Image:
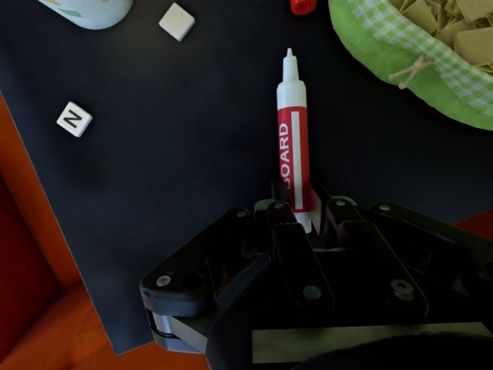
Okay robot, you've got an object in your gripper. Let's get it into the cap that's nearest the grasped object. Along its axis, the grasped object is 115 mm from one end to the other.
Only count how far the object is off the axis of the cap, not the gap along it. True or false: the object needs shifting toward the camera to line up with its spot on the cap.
False

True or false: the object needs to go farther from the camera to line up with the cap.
True

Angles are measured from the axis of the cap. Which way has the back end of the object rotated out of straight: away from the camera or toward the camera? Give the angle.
Toward the camera, 2°

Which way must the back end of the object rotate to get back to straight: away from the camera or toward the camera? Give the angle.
Away from the camera, 2°

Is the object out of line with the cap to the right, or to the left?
left

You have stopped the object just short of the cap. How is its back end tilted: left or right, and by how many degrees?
Left, 2°

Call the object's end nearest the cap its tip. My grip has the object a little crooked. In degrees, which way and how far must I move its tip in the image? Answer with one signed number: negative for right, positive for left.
2°
